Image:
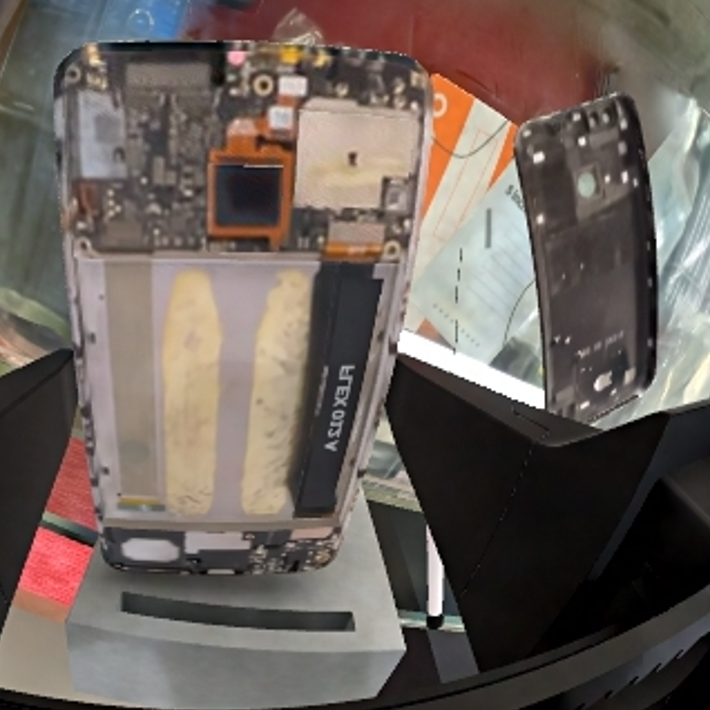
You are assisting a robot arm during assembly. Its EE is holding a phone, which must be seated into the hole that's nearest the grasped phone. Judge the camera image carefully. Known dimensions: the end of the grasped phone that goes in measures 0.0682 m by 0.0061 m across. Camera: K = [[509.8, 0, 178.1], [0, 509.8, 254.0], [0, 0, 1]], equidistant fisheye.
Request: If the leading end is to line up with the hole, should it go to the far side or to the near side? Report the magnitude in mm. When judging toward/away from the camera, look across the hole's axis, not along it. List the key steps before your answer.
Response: Leading end at [218, 567], hole at [238, 616]
Gap along the axis ≈ 8.3 mm
Pushed straight in, it lands at [215, 584]
Its miss has a component of 27.8 px to the far side
Scale that way ≈ 2.41 px/mm
Offset = 27.8 / 2.41 = 11.5 mm
Answer: near side, 11.5 mm
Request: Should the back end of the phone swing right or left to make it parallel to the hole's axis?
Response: right
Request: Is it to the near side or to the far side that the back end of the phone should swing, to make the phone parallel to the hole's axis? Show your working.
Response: Leading end at [218, 567]
50 mm back along its center line: [228, 450]
If it were straight, that would be at [241, 433]
The difference has a component of 16.8 px to the near side
At about 2.2 px/mm, that's 16.8 / 2.2 = 7.6 mm
Its back end leans asin(7.6 / 50) = 9° that way, so its leading end points to the far side
Answer: far side
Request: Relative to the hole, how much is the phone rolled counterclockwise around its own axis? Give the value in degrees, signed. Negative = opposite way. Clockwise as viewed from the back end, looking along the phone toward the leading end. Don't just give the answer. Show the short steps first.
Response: Across its leading end, its midline runs from [116, 563] to [318, 564]
Matched to the hole, that would run from [118, 556] to [319, 571]
So it's rolled about 5° counterclockwise
Answer: 5
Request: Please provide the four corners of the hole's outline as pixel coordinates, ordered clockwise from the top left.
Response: [121, 591], [352, 611], [356, 631], [115, 610]
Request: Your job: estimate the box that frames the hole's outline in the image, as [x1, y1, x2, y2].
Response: [115, 591, 356, 631]
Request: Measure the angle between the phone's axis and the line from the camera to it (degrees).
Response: 34°
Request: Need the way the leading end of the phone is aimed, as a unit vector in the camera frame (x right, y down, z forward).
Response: [0.00, 0.94, 0.35]
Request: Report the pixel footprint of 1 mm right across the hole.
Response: 3.4
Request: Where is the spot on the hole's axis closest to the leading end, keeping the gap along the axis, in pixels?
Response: [242, 600]
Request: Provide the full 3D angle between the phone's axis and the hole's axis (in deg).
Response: 9°
